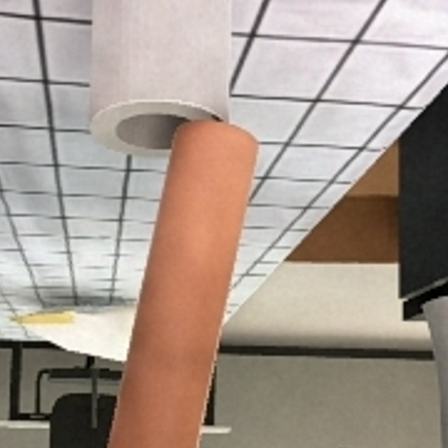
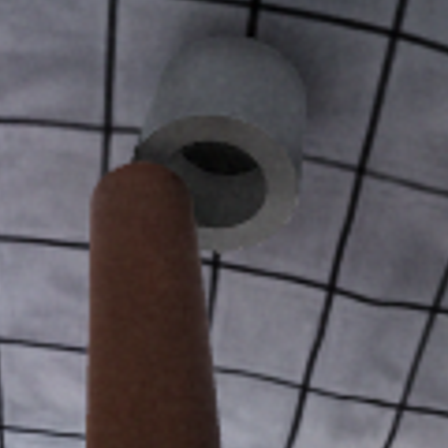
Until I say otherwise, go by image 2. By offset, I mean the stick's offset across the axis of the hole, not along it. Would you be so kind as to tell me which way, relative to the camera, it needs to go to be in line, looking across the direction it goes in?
Toward the camera

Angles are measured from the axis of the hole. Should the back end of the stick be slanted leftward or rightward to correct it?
It should be slanted leftward.

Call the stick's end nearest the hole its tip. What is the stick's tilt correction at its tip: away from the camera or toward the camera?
The tip needs 3° toward the camera.

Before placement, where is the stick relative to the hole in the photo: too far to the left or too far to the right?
It's too far to the left.

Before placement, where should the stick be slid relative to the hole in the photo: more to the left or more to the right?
It should be slid more to the right.
